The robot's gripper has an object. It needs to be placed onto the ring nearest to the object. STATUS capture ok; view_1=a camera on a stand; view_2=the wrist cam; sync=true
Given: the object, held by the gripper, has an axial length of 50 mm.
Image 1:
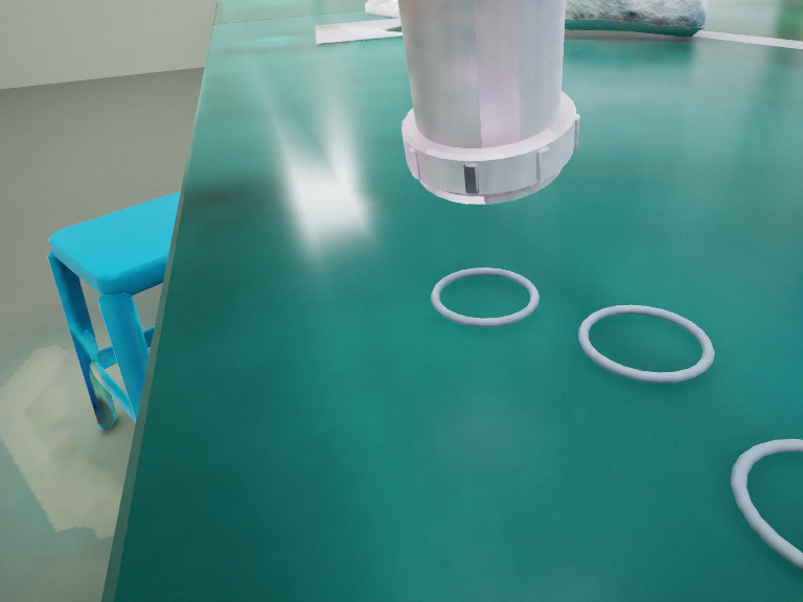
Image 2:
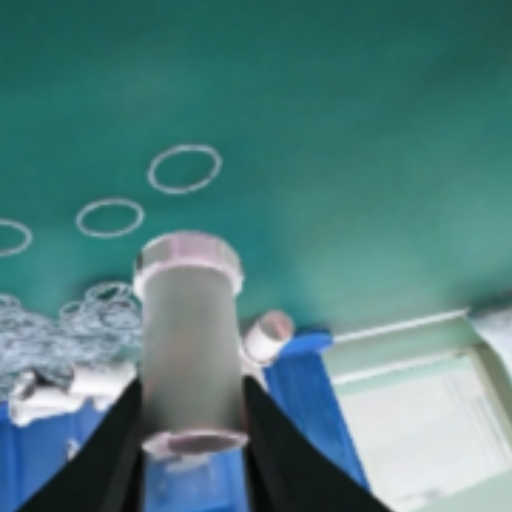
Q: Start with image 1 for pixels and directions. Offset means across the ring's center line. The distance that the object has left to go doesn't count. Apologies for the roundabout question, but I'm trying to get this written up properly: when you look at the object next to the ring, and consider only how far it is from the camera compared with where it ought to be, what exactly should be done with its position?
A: Move it farther from the camera
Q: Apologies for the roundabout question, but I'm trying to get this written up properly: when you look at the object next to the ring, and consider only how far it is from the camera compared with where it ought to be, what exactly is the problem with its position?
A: It's too close to the camera
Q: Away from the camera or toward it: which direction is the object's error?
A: Toward the camera.
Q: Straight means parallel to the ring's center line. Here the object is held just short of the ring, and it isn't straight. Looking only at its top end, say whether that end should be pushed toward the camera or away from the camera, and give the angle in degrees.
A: Away from the camera, 12°
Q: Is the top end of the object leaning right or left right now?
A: Left
